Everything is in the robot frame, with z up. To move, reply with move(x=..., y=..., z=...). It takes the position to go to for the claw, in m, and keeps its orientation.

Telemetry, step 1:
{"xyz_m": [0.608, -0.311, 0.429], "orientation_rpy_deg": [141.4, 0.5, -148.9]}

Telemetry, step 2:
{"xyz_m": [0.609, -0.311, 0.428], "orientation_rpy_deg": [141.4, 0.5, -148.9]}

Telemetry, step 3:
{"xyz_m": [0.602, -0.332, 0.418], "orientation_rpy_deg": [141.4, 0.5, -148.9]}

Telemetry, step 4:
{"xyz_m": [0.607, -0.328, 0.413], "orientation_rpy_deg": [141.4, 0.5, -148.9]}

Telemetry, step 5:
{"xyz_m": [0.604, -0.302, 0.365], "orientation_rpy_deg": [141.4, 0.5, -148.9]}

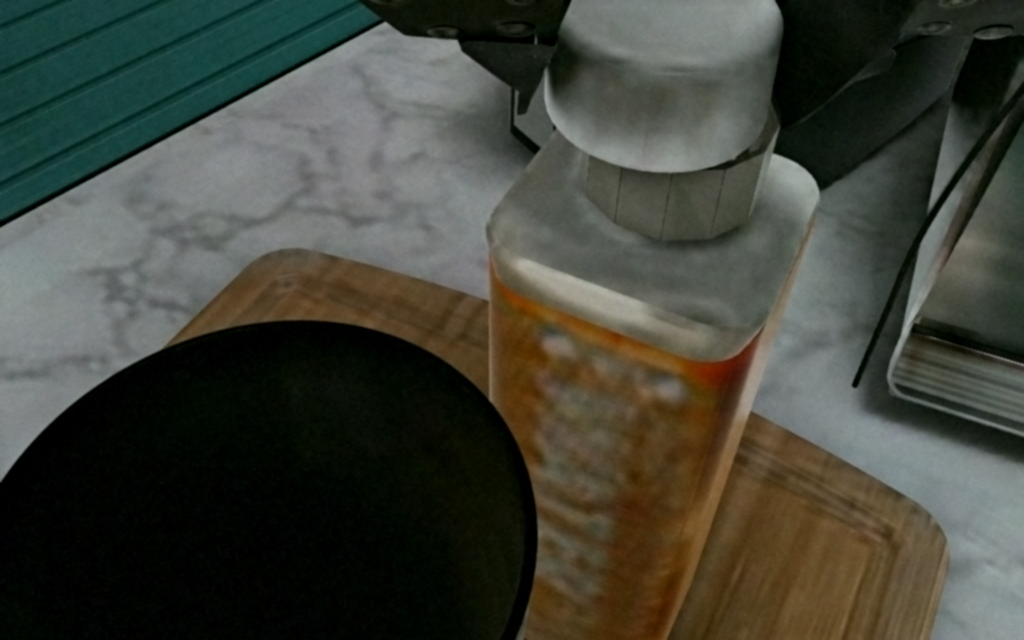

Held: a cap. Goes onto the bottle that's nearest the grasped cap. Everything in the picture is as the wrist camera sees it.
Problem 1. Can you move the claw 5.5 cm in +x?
move(x=0.659, y=-0.302, z=0.365)
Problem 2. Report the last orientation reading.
[141.4, 0.5, -148.9]
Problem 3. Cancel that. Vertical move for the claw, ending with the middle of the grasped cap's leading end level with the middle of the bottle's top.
move(x=0.604, y=-0.302, z=0.363)
